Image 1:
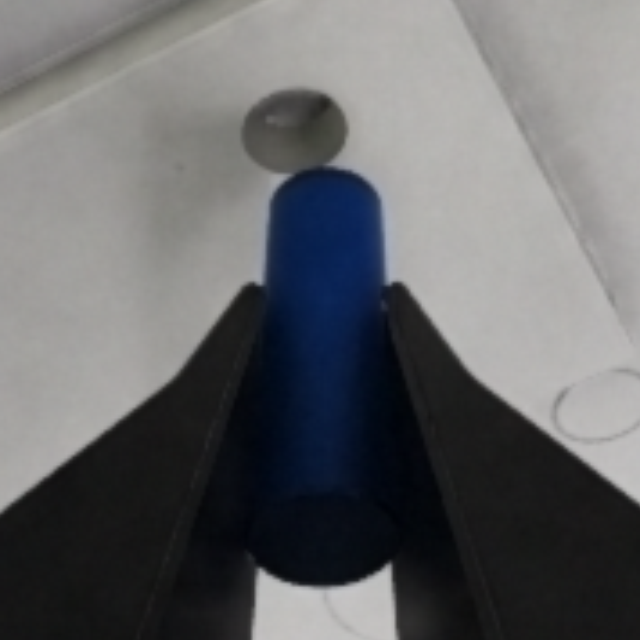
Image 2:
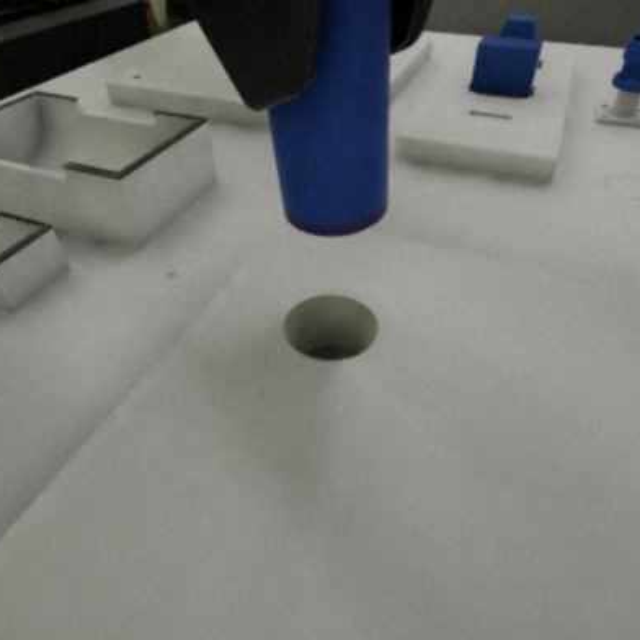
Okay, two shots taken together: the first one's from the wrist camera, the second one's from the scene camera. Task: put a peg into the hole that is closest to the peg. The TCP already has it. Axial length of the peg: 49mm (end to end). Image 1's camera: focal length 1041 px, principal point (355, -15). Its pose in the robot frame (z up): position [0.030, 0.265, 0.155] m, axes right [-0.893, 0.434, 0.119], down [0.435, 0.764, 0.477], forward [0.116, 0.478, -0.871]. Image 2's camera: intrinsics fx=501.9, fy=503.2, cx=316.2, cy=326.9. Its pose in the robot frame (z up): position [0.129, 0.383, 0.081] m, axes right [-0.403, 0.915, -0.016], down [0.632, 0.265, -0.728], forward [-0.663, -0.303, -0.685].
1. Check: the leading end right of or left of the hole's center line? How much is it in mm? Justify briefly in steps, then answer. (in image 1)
Leading end at (325, 210), hole at (295, 133)
Gap along the axis ≈ 21.4 mm
Pushed straight in, it lands at (313, 120)
Its miss has a component of 19.6 px right
Scale that way ≈ 6.28 px/mm
Offset = 19.6 / 6.28 = 3.1 mm
So: Right, 3.1 mm
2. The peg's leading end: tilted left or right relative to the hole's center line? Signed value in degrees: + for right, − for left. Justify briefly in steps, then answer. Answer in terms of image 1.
Leading end at (325, 210)
30 mm back along its center line: (326, 383)
If it were straight, that would be at (350, 382)
The difference has a component of 23.8 px left
At about 8.63 px/mm, that's 23.8 / 8.63 = 2.8 mm
Its tail end leans asin(2.8 / 30) = 5° that way, so its leading end points right
So: +5
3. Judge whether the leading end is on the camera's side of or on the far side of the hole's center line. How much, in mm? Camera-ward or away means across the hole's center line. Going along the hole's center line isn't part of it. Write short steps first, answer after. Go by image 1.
Image 1: leading end at (325, 210), hole at (295, 133)
Image 2: leading end at (335, 207), hole at (330, 325)
Let g be the gap along the axis, d the offset away from image 1's camera, and s the offset to the right in image 1
s ≈ 3.1 mm
In image 1 it looks 11.2 mm out along the axis: 0.6 g + 0.8 d - 0.01 s = 11.2
In image 2 it looks 18.2 mm out along the axis: 0.73 g - 0.47 d + 0.49 s = 18.2
Solving: g = 21.5 mm, d = -2.1 mm
So: Camera's side, 2.1 mm
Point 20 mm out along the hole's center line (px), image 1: (304, 217)
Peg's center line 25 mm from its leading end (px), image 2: (323, 26)
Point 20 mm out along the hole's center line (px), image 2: (331, 228)
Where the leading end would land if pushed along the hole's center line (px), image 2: (334, 311)
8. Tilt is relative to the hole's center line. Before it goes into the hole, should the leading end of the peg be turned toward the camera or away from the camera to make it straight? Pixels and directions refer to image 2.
toward
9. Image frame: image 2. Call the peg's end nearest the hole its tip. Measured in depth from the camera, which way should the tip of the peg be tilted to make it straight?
Toward the camera
